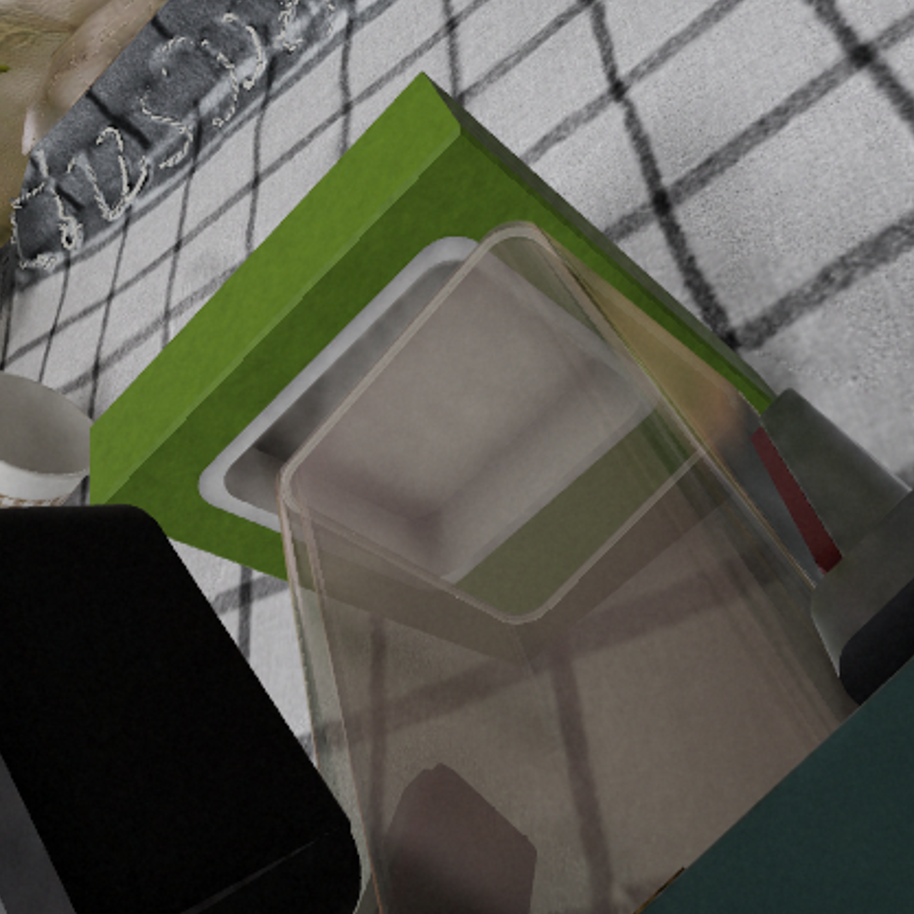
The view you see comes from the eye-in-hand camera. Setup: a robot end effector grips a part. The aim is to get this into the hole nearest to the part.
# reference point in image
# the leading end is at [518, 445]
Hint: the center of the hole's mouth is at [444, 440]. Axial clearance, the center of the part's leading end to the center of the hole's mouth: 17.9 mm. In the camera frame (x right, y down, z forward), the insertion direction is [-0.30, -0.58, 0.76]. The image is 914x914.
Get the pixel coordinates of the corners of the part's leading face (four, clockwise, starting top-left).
[511, 202], [754, 402], [523, 633], [258, 492]
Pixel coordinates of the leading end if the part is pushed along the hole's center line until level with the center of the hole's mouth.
[482, 374]
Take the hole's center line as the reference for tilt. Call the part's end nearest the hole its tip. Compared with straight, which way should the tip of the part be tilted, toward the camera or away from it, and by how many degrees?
Toward the camera, 11°
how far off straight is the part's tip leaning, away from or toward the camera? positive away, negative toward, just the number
+11°
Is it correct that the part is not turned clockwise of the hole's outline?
Yes
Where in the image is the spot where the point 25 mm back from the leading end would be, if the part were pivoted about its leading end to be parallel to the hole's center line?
[580, 567]
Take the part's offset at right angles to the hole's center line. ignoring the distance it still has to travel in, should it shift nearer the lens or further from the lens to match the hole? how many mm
further from the lens, 11.0 mm
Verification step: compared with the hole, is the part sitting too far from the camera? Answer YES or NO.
NO
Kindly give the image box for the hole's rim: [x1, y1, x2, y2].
[209, 246, 651, 584]
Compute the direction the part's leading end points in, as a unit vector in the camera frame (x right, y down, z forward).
[-0.23, -0.44, 0.87]
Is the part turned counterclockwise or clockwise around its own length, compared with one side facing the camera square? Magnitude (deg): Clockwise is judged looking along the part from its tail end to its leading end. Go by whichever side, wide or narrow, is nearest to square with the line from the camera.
25° counterclockwise
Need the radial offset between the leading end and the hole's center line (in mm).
15.6
